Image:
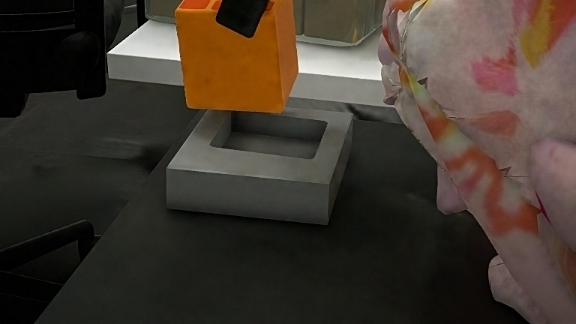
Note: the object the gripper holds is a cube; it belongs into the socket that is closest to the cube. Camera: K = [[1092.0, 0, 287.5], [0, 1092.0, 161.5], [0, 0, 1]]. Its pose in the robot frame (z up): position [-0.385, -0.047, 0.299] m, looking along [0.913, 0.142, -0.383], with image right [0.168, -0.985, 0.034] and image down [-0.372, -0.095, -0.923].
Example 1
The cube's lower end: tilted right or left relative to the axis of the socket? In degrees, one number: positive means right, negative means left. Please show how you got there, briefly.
Lower end at (244, 91)
30 mm back along its center line: (240, 41)
If it were straight, that would be at (245, 39)
The difference has a component of 5.0 px left
At about 1.83 px/mm, that's 5.0 / 1.83 = 2.7 mm
Its top leans asin(2.7 / 30) = 5° that way, so its lower end points right
Final answer: 5
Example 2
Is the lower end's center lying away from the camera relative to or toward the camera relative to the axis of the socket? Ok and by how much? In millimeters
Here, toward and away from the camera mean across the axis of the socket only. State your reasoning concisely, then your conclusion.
Lower end at (244, 91), socket at (270, 133)
Gap along the axis ≈ 15.1 mm
Pushed straight in, it lands at (243, 116)
Its miss has a component of 15.8 px away from the camera
Scale that way ≈ 0.64 px/mm
Offset = 15.8 / 0.64 = 24.7 mm
Final answer: 24.7 mm away
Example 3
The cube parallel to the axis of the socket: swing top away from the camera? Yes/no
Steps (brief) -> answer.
If it were straight, the cube would be seen about 71° from end-on
It's seen about 67° from end-on
Its top leans 71 - 67 = 4° toward the camera, so its lower end points away from the camera
Final answer: Yes
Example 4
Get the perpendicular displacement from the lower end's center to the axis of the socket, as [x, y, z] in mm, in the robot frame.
[-21.7, -19.3, 0.0]
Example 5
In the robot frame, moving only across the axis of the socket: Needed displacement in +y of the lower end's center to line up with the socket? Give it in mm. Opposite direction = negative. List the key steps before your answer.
Move right ≈ 15.0 mm, along [0.19, -0.98, 0.00]
Move away from the camera ≈ -24.9 mm, along [0.98, 0.19, 0.00]
y: 15.0 × -0.98 + -24.9 × 0.19 = -19.4 mm
Final answer: -19.4
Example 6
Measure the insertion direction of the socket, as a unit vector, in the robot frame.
[0.00, 0.00, -1.00]
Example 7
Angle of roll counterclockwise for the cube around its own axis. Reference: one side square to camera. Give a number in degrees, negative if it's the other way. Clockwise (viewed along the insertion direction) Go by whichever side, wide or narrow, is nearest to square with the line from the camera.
-13
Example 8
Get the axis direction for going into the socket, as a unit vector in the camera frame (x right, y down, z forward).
[-0.03, 0.92, 0.38]
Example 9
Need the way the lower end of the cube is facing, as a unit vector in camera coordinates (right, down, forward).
[0.06, 0.89, 0.45]
